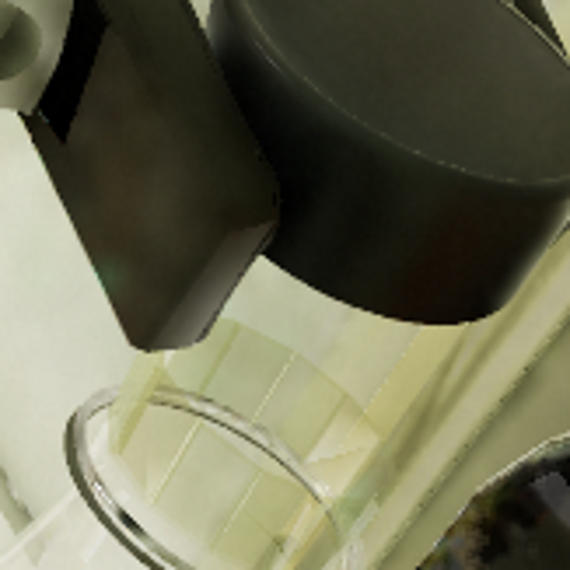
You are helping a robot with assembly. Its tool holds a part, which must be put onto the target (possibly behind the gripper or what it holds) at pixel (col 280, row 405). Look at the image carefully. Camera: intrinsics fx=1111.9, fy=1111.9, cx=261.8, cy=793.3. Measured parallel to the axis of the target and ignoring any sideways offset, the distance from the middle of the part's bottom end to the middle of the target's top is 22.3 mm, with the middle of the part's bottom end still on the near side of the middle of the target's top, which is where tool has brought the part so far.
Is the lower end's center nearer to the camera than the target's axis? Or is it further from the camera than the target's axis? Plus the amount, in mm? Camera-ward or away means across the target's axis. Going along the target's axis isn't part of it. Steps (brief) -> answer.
Lower end at (358, 196), target at (280, 405)
Gap along the axis ≈ 22.3 mm
Pushed straight on, it lands at (253, 375)
Its miss has a component of 9.1 px further from the camera
Scale that way ≈ 3.67 px/mm
Offset = 9.1 / 3.67 = 2.5 mm
Answer: further, 2.5 mm
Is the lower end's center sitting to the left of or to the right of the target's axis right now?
left
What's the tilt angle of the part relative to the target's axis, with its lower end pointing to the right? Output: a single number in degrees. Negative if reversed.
5
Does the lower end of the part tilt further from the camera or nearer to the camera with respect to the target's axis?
further
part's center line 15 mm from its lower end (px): (427, 49)
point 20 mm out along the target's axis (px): (377, 249)
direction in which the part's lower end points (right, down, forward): [-0.36, 0.47, 0.81]
